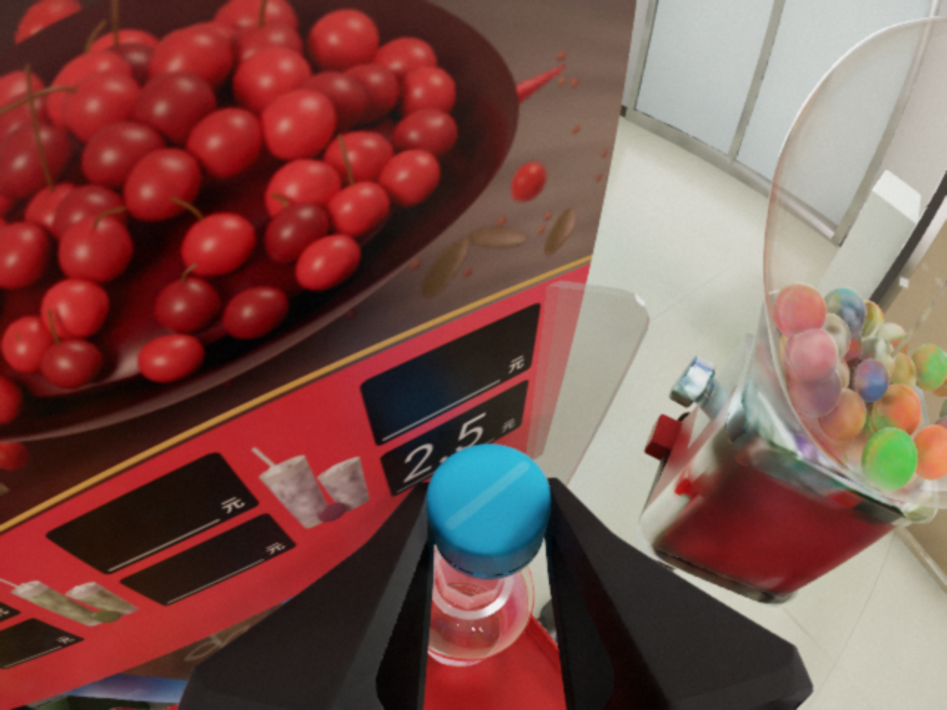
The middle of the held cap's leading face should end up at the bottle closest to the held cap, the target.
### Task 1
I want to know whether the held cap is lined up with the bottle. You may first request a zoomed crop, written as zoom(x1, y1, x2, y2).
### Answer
zoom(410, 450, 600, 640)
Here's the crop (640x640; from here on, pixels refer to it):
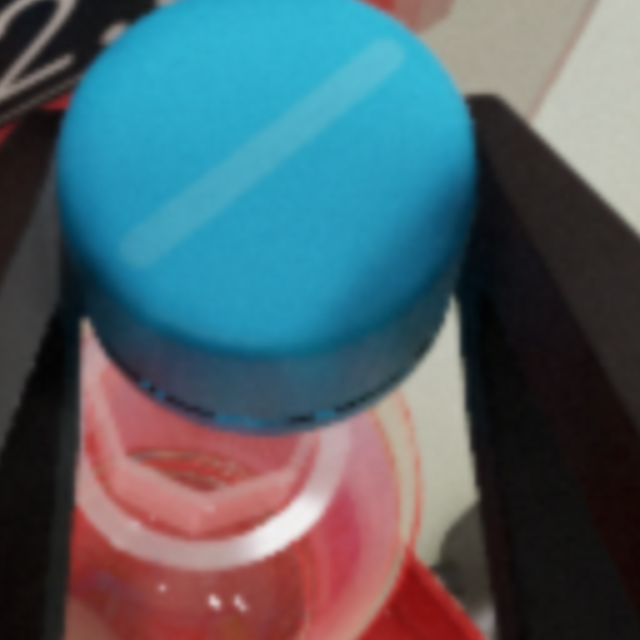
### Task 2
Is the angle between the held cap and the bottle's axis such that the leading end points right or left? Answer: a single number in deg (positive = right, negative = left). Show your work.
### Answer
Leading end at [266, 257]
20 mm back along its center line: [266, 153]
If it were straight, that would be at [290, 162]
The difference has a component of 23.8 px left
At about 14.94 px/mm, that's 23.8 / 14.94 = 1.6 mm
Its rear end leans asin(1.6 / 20) = 5° that way, so its leading end points right
So: +5
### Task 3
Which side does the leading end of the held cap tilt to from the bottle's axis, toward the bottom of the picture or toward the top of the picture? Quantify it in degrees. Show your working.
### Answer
Leading end at [266, 257]
20 mm back along its center line: [266, 153]
If it were straight, that would be at [290, 162]
The difference has a component of 9.2 px toward the top of the picture
At about 13.52 px/mm, that's 9.2 / 13.52 = 0.7 mm
Its rear end leans asin(0.7 / 20) = 2° that way, so its leading end points toward the bottom of the picture
So: Down, 2°
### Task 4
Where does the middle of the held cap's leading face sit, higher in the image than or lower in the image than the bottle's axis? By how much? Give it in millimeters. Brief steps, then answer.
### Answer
Leading end at [266, 257], bottle at [211, 388]
Gap along the axis ≈ 31.9 mm
Pushed straight on, it lands at [239, 360]
Its miss has a component of 28.4 px toward the top of the picture
Scale that way ≈ 9.66 px/mm
Offset = 28.4 / 9.66 = 2.9 mm
So: Higher, 2.9 mm
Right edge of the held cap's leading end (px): [455, 251]
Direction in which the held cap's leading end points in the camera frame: [0.03, 0.68, 0.74]
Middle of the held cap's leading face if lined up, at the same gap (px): [231, 292]
